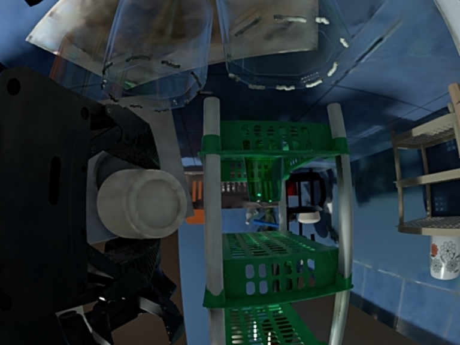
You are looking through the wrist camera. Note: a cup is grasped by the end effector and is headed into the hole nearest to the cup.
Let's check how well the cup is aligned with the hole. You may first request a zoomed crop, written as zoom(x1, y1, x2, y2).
zoom(30, 70, 250, 290)
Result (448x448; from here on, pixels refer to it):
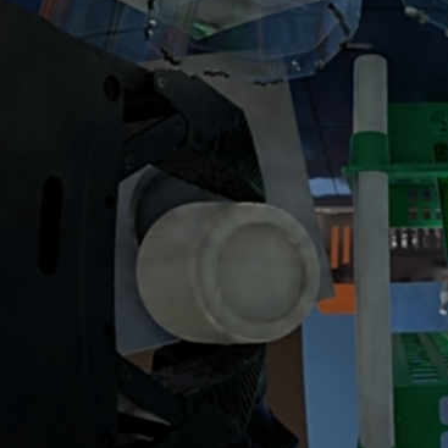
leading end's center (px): (203, 272)
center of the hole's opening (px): (195, 215)
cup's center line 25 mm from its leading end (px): (217, 272)
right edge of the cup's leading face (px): (265, 275)
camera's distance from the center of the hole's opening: 24.7 cm
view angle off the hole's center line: 8°
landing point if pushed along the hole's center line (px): (202, 272)
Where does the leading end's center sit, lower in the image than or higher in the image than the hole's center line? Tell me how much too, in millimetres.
31.2 mm lower
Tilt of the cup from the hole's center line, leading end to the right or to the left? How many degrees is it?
13° left
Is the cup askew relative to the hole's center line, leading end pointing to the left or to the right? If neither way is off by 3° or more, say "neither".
left
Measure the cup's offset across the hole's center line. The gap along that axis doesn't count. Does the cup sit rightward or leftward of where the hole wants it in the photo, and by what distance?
Rightward, 5.6 mm
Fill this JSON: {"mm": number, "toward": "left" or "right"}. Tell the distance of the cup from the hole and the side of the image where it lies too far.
{"mm": 5.6, "toward": "right"}
